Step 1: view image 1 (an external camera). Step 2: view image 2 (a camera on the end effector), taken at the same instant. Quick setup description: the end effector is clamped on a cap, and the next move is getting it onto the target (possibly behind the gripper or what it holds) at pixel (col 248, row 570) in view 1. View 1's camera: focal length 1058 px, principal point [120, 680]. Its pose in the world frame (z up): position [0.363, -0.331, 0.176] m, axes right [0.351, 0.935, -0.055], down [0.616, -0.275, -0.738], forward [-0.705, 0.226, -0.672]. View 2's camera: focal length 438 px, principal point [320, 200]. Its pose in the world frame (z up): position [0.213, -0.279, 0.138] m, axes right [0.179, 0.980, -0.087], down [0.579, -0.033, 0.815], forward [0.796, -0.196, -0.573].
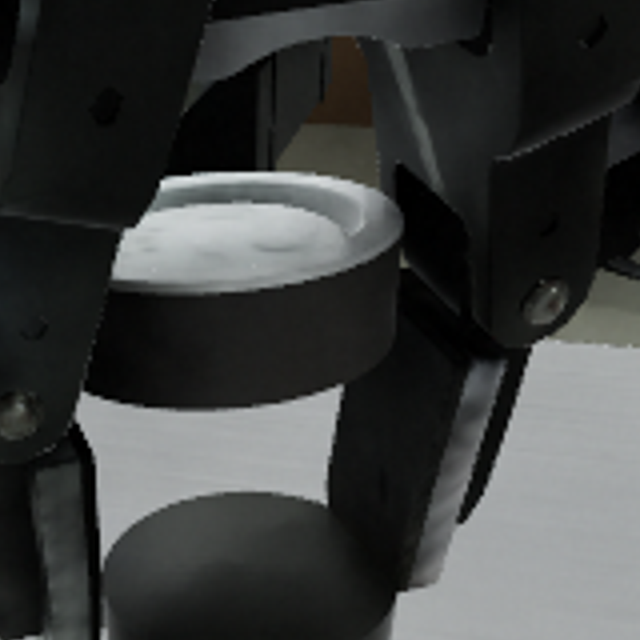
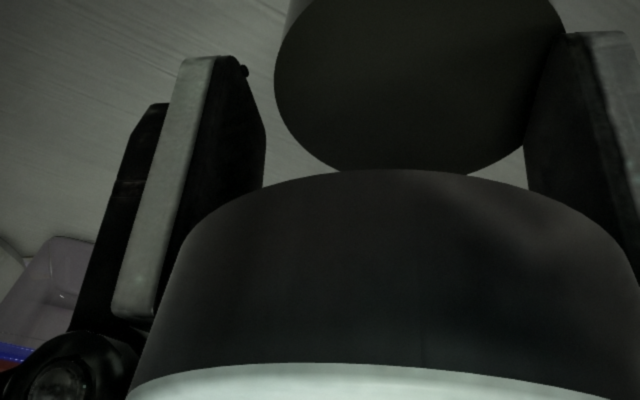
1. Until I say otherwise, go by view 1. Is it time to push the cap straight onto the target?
No. Swing the cap's tail end 3.3 degrees nearer to the camera, pivoting on its leading end. Move the cap 5 mm to the right and 1 mm nearer to the camera. Then slide it straight on.
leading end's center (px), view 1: [216, 336]
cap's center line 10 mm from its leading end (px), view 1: [214, 248]
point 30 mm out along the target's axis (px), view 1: [255, 365]
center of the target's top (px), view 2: [412, 99]
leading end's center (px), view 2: [386, 311]
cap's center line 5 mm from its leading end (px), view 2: [386, 363]
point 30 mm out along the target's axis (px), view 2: [422, 295]
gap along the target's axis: 33 mm
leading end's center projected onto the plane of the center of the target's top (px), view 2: [386, 84]
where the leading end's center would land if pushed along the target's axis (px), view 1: [215, 564]

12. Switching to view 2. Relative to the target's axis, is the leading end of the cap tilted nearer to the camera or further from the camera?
further

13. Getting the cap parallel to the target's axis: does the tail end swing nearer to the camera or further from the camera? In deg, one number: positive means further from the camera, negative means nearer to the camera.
3.7
